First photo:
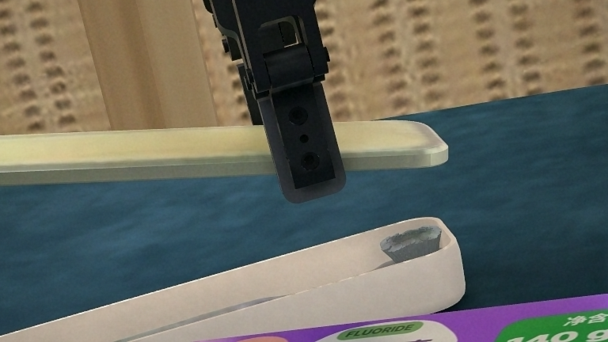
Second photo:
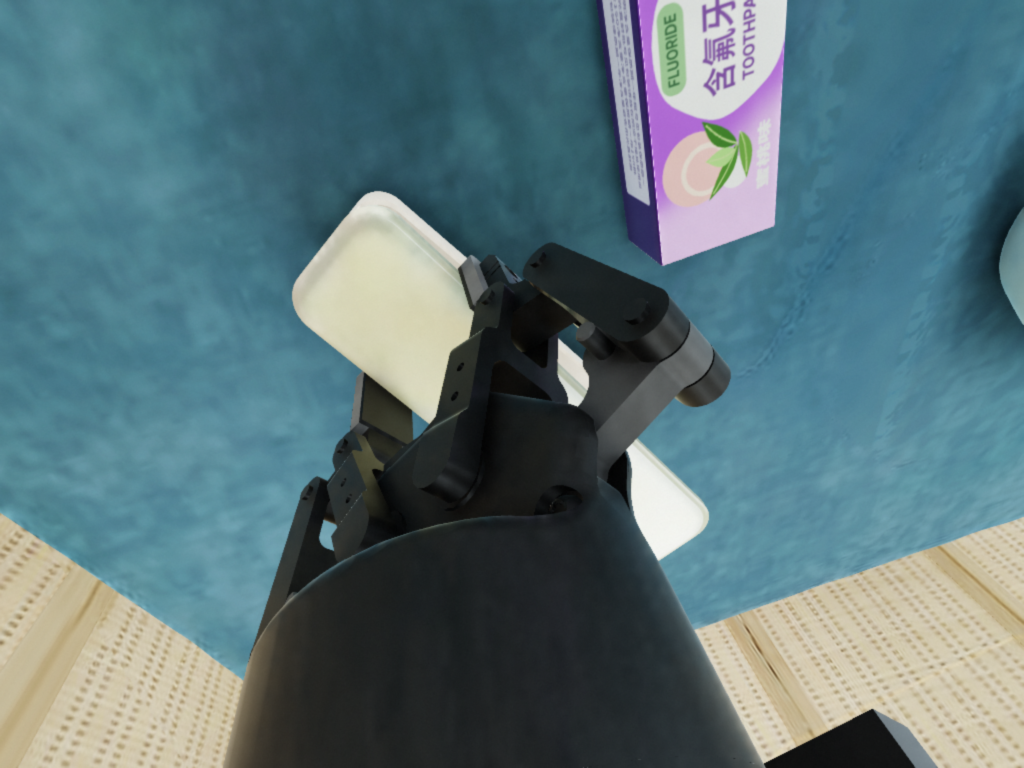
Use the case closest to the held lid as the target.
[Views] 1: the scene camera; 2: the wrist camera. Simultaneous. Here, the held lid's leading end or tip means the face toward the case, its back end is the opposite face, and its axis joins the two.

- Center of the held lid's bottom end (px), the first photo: [156, 161]
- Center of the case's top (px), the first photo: [184, 304]
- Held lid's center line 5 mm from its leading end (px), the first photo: [156, 147]
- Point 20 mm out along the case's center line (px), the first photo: [169, 251]
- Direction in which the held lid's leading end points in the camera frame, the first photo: [0.01, 0.97, 0.23]
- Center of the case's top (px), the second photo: [504, 360]
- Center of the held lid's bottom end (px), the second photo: [524, 418]
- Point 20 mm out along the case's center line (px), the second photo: [512, 382]
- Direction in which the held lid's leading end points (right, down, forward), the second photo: [-0.03, -0.42, 0.91]
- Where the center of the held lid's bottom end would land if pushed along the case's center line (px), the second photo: [501, 353]
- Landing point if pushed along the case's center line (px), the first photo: [196, 302]
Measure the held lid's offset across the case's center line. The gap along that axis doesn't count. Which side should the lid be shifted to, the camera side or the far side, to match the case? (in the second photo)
The far side, 4.5 mm.
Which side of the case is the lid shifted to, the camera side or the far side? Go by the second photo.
The camera side, 4.5 mm.
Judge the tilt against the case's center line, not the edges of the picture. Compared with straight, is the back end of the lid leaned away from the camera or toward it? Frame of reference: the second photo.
Toward the camera
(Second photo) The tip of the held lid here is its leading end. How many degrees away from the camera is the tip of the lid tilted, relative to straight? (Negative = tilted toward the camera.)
12.0°
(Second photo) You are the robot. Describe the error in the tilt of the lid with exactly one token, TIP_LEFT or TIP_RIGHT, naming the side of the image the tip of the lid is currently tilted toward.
TIP_RIGHT
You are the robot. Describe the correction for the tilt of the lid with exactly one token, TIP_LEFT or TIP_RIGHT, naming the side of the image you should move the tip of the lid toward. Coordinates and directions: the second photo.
TIP_LEFT
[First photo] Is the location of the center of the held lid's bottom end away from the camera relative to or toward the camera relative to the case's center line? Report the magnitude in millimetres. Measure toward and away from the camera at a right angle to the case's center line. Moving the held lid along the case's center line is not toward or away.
Toward, 1.8 mm
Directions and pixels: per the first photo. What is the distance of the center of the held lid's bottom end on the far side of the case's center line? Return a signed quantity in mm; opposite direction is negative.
-1.8
